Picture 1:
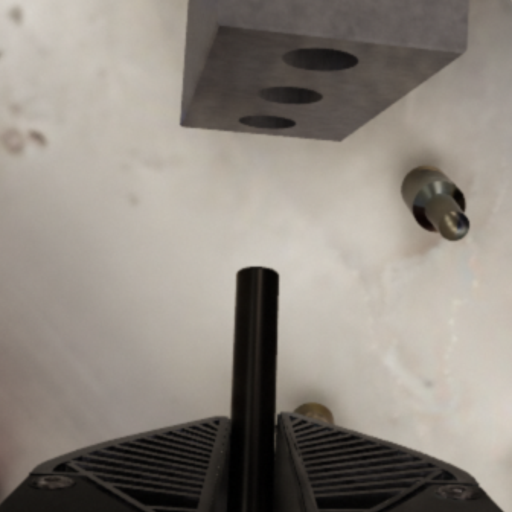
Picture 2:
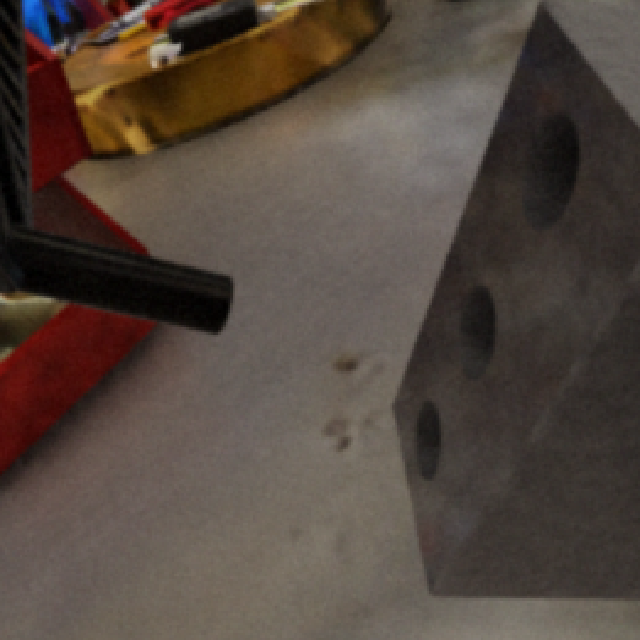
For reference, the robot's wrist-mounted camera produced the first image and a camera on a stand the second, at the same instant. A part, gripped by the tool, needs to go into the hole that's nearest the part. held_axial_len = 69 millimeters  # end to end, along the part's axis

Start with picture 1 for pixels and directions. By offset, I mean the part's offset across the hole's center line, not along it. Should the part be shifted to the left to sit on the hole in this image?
No
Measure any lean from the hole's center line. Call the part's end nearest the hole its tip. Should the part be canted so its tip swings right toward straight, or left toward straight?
Right
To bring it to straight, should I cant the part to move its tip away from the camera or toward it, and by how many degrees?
Tip toward the camera, 13°
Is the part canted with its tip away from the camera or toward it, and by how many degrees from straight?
Tip away from the camera, 13°
